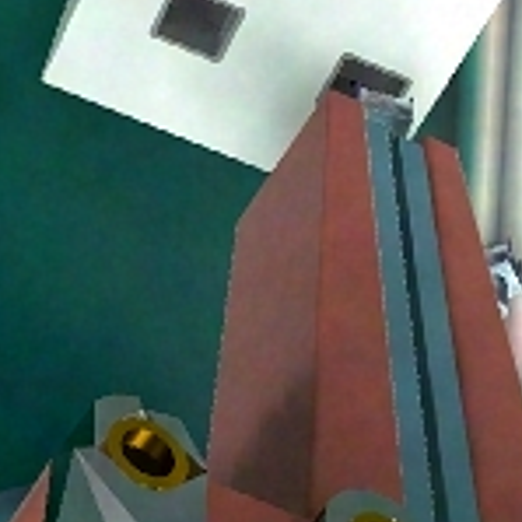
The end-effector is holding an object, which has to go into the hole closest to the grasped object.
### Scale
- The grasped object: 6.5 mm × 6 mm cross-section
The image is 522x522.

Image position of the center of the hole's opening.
[363, 91]
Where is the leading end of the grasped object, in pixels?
[376, 108]
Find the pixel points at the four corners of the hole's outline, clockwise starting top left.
[347, 57], [407, 82], [379, 125], [320, 101]
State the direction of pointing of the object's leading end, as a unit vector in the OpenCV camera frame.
[0.02, -0.55, 0.84]
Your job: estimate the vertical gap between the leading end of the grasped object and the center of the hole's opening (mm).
3.3
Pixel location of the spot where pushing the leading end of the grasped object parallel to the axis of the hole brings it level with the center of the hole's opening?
[377, 90]
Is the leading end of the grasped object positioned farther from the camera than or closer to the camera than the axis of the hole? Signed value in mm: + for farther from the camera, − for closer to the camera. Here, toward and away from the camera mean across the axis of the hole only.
-0.3
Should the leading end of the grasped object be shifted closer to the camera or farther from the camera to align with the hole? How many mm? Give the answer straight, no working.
0.3 mm farther
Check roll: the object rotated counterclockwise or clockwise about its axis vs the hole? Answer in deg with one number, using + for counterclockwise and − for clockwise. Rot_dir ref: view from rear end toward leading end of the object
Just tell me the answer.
5
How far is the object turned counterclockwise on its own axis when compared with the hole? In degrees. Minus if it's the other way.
5
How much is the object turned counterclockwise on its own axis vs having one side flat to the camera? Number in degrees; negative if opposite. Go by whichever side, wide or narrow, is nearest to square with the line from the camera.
-21
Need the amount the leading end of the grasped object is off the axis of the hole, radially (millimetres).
1.6
